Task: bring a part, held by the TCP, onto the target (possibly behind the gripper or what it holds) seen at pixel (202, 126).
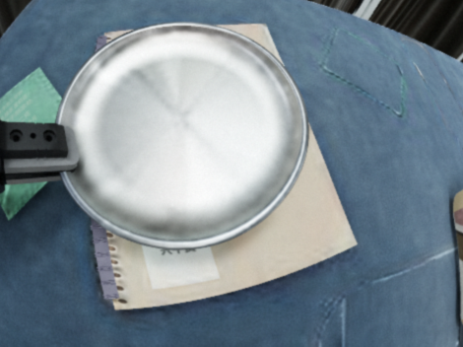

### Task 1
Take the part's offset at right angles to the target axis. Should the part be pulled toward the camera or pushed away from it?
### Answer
pushed
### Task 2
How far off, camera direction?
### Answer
7.2 mm too close to the camera.
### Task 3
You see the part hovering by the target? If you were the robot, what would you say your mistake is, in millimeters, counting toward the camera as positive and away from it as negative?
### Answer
+7.2 mm
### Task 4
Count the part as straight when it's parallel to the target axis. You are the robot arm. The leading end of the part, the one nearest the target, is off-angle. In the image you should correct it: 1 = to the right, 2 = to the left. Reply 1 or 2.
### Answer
2
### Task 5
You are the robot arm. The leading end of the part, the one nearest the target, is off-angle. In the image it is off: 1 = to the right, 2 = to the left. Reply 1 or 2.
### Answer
1
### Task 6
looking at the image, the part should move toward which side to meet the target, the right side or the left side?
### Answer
the right side
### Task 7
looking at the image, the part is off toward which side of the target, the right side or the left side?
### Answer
the left side
